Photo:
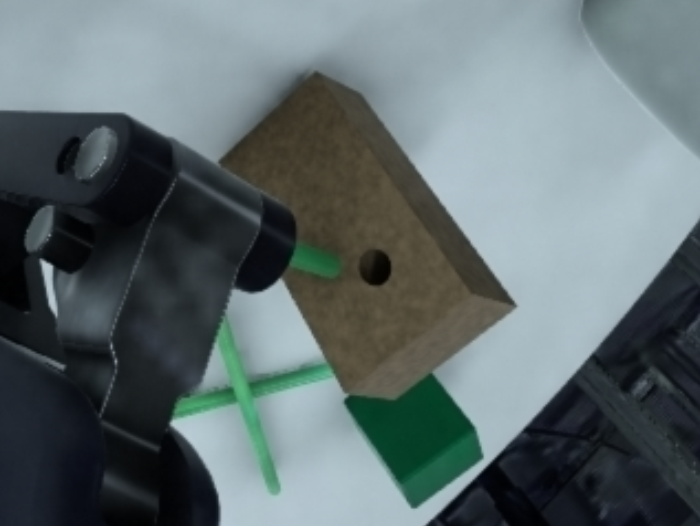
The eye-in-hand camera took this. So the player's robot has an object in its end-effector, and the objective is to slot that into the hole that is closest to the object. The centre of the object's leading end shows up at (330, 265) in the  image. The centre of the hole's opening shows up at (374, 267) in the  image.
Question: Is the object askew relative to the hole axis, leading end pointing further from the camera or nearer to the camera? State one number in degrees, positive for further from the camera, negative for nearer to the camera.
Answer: -1

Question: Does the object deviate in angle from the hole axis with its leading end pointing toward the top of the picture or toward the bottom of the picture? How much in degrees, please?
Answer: 1° down

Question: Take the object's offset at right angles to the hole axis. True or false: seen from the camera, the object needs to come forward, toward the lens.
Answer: True
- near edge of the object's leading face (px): (340, 268)
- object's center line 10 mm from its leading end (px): (313, 260)
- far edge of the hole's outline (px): (358, 262)
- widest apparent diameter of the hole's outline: 38 px
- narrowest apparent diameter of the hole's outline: 33 px
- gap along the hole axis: 9.9 mm
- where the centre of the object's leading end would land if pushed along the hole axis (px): (347, 270)
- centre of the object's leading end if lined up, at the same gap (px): (358, 262)
